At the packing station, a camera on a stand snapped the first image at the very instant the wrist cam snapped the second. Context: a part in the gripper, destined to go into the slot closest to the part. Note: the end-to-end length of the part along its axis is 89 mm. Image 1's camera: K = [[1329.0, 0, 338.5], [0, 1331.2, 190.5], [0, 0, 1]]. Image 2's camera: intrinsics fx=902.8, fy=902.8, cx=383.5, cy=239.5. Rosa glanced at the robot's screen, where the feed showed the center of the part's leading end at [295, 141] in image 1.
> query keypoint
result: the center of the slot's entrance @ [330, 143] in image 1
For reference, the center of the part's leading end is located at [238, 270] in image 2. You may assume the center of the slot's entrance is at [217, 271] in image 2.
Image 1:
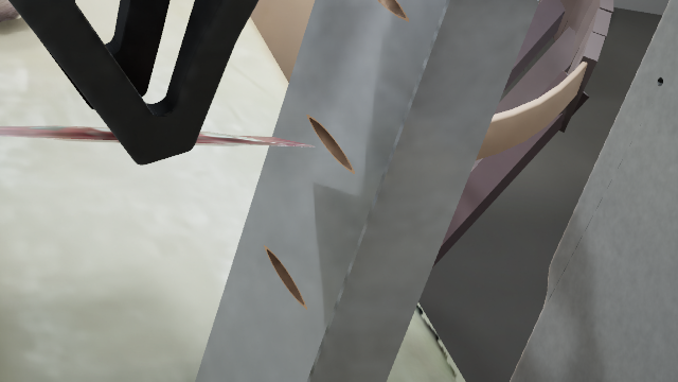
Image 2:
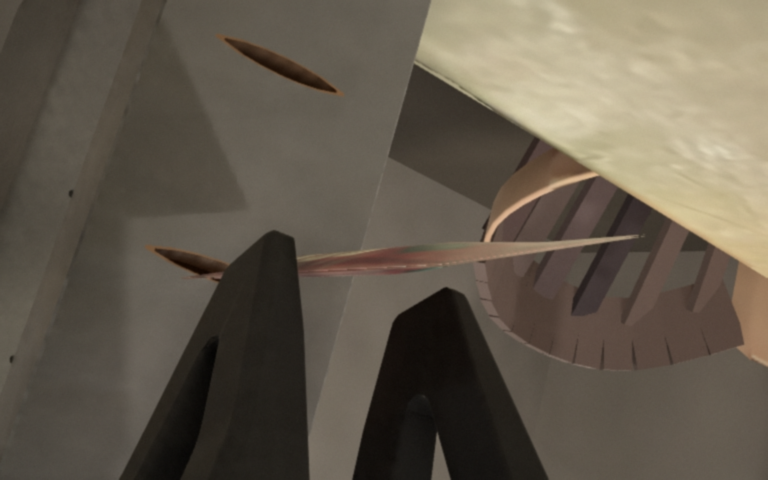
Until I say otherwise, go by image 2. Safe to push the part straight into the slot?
Yes. It's lined up and straight, so guide it straight in.
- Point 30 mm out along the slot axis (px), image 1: [229, 140]
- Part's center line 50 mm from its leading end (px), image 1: [116, 135]
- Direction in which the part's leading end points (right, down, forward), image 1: [0.85, 0.01, 0.53]
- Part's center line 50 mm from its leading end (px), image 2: [368, 261]
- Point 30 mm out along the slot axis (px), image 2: [279, 265]
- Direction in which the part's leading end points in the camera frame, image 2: [-0.50, 0.05, 0.87]
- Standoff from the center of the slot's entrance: 10.7 mm
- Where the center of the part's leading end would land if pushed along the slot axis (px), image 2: [218, 272]
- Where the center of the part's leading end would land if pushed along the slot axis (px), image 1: [330, 142]
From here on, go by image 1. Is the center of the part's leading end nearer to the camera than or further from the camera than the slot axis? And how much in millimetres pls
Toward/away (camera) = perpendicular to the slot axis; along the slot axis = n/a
Further, 0.1 mm
